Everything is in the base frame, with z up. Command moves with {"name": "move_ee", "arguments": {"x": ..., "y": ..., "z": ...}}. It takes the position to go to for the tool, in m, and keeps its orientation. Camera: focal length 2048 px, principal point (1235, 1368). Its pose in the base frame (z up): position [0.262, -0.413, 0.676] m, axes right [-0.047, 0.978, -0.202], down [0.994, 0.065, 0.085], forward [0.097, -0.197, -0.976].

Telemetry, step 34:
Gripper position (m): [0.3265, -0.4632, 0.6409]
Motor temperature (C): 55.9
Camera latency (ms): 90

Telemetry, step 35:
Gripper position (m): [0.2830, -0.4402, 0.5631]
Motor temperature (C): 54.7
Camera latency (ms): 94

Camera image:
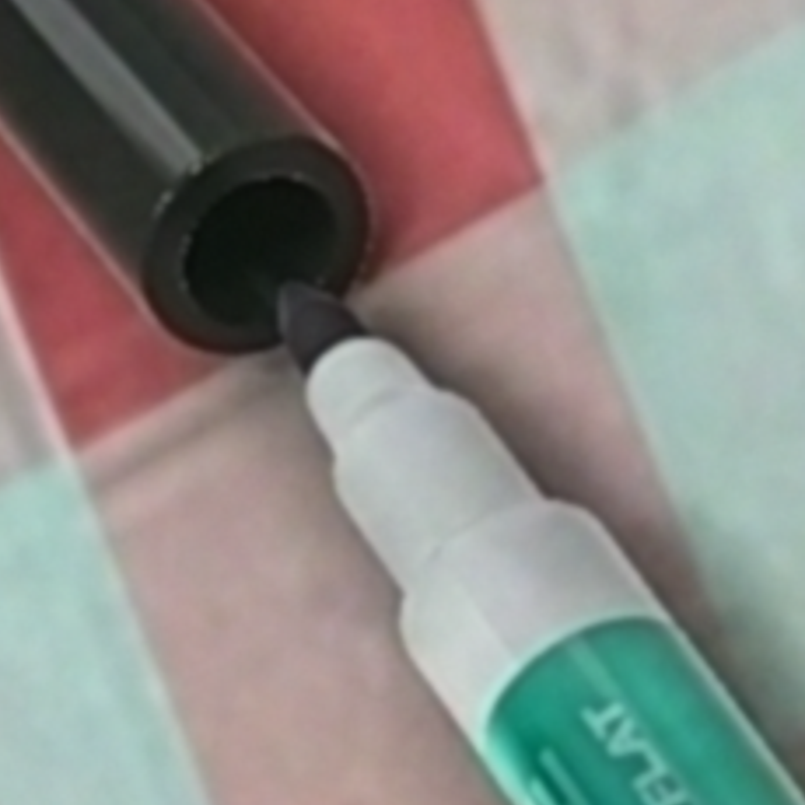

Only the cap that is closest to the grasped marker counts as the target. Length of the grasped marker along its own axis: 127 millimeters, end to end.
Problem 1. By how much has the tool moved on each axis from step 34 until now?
[-0.0435, 0.0230, -0.0778]
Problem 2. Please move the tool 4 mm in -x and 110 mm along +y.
{"name": "move_ee", "arguments": {"x": 0.2790, "y": -0.3302, "z": 0.5631}}
